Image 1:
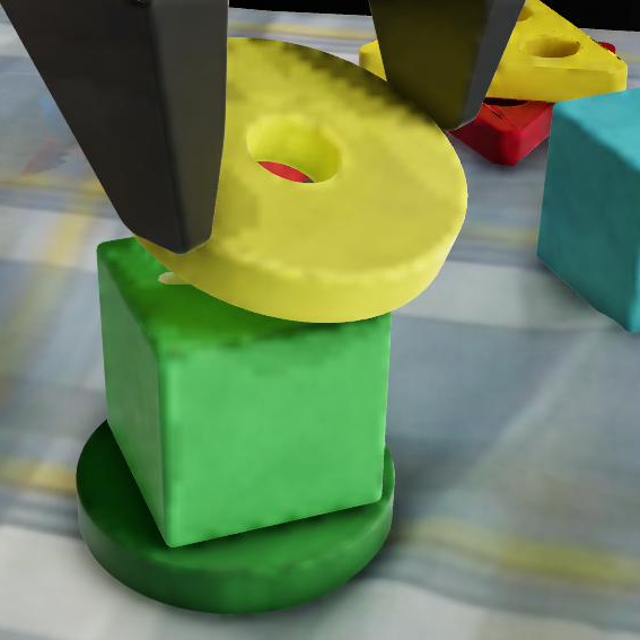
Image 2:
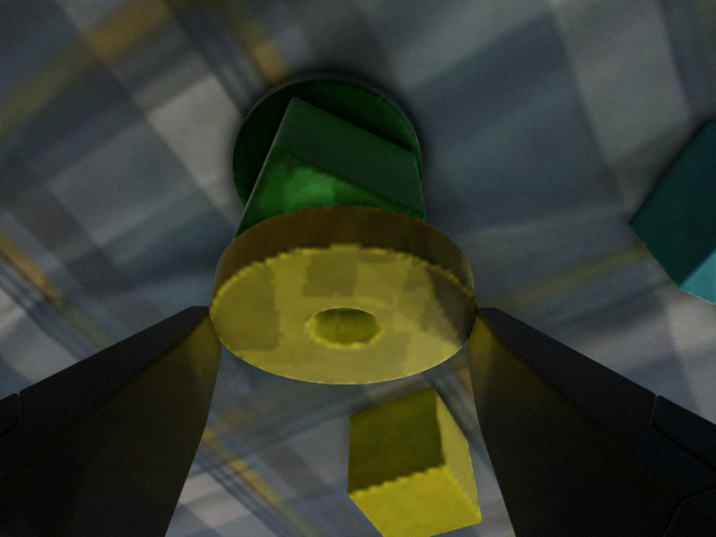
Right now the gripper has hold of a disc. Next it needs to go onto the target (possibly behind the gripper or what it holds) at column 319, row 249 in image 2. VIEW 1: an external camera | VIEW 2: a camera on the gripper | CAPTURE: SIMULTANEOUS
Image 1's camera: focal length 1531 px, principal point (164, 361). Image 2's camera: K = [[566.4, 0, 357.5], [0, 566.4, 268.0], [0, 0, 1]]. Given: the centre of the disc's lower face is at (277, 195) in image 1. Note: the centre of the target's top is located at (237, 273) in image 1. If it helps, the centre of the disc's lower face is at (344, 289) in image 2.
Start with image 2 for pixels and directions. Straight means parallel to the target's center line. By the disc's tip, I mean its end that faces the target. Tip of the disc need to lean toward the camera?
No
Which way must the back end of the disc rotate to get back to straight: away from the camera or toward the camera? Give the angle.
Toward the camera, 20°
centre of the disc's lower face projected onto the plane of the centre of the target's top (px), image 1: (277, 264)
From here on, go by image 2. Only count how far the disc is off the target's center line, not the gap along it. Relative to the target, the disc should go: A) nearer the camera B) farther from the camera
A
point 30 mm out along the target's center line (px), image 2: (303, 359)
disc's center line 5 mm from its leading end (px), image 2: (344, 314)
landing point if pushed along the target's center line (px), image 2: (346, 259)
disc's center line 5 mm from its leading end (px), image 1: (288, 165)
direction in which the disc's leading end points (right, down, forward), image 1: [-0.22, 0.66, 0.72]
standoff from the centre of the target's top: 9.9 mm
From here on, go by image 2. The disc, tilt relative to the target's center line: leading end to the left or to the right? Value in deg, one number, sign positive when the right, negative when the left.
-3
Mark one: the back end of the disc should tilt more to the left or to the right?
left
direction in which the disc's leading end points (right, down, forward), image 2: [-0.01, -0.81, 0.59]
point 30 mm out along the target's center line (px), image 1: (235, 49)
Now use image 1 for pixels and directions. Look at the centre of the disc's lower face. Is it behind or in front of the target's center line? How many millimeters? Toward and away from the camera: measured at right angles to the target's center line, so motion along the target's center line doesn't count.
behind, 2.2 mm
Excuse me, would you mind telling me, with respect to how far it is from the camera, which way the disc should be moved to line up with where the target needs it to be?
Nearer the camera
